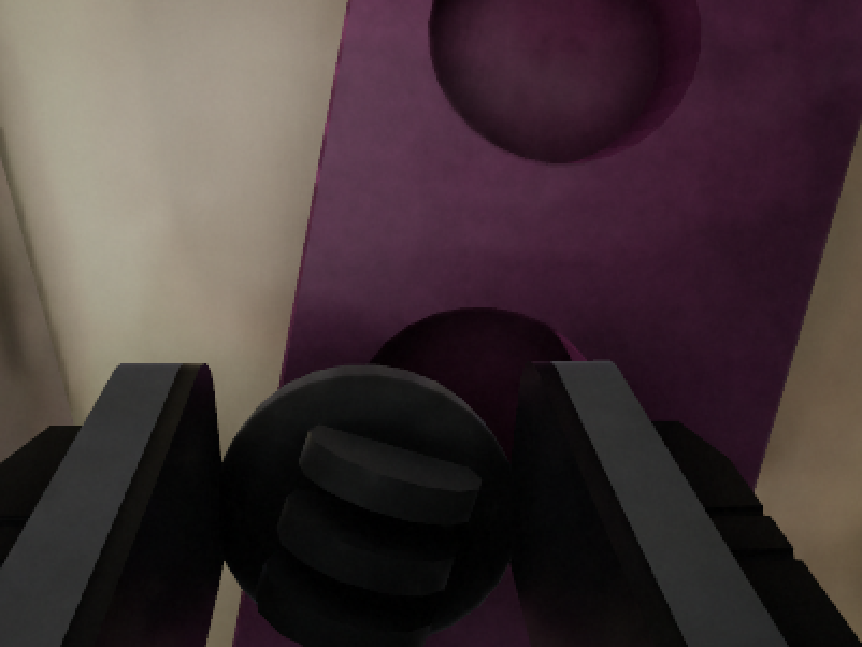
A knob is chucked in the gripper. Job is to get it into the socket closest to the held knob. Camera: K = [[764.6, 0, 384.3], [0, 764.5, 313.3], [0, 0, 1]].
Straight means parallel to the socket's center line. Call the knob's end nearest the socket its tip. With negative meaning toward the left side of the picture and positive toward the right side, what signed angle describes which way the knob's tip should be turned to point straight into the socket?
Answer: +2°
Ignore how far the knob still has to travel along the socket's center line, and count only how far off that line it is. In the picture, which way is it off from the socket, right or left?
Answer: left
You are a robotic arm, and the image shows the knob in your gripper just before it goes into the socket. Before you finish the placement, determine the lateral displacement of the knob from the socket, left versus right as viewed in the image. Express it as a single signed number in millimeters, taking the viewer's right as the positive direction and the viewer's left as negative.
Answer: -14 mm
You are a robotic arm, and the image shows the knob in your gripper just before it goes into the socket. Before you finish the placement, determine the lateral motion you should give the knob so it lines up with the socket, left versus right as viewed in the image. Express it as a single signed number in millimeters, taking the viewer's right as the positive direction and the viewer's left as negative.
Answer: +14 mm
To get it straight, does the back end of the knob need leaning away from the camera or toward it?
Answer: Away from the camera
